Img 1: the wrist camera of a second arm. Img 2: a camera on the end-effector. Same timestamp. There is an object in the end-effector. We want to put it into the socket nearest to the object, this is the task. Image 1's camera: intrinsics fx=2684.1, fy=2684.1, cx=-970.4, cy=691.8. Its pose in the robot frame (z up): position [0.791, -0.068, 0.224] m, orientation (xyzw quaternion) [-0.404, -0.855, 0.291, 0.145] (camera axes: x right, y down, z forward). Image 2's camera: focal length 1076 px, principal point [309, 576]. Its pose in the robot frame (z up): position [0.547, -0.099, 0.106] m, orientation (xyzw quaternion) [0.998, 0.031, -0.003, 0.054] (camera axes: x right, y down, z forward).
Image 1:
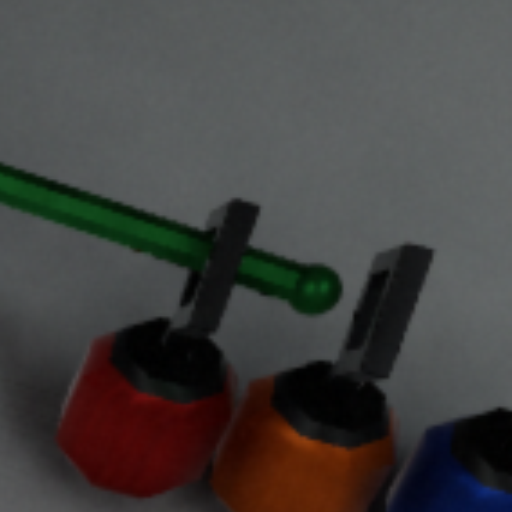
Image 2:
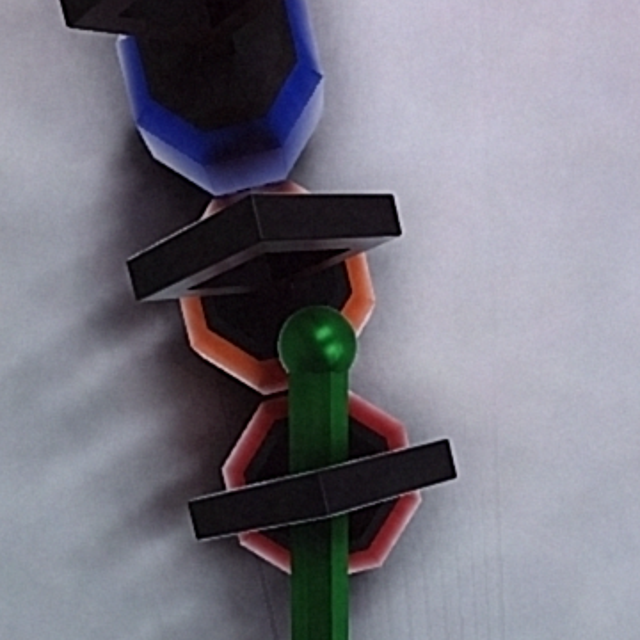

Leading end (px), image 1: [339, 299]
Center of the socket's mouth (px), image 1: [367, 311]
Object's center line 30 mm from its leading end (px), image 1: [57, 203]
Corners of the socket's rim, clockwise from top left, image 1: [372, 274], [391, 269], [362, 348], [344, 351]
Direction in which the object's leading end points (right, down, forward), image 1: [0.82, 0.40, -0.41]
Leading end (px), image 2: [317, 305]
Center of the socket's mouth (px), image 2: [268, 268]
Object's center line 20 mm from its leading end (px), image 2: [319, 596]
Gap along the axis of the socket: 0.4 cm
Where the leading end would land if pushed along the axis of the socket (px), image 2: [304, 251]
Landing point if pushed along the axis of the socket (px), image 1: [376, 308]
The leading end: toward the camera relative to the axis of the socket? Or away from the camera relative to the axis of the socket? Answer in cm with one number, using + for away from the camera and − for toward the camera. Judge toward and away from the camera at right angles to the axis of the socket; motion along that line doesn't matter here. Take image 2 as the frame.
-0.3
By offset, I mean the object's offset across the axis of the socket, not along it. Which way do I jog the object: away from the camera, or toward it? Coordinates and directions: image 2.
away
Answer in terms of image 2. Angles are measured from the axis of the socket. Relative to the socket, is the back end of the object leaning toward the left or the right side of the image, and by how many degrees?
Toward the left side, 13 degrees
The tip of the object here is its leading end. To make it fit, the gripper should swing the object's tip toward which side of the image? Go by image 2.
Left
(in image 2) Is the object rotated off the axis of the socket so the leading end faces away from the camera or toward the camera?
Toward
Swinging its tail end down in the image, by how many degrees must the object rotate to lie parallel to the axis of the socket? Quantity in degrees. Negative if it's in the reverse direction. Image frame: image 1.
4
